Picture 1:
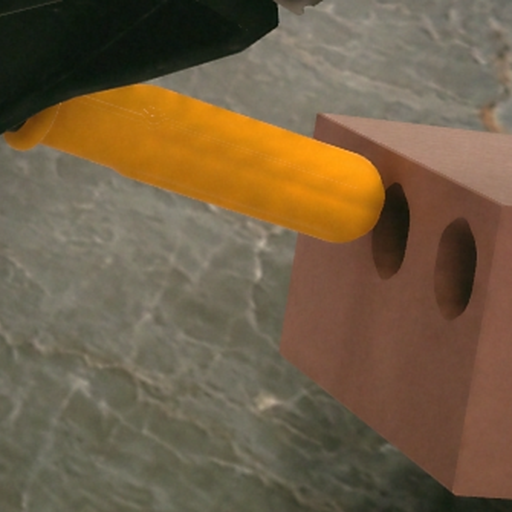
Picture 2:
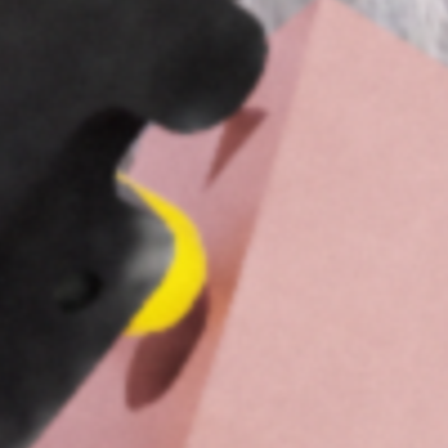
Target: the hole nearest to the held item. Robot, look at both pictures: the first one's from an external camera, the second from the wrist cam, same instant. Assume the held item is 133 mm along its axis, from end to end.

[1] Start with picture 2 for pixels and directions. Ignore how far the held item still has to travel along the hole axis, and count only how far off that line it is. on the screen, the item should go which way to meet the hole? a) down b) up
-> a
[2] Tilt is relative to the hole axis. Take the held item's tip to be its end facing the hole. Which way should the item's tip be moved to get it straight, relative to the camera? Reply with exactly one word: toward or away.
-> toward
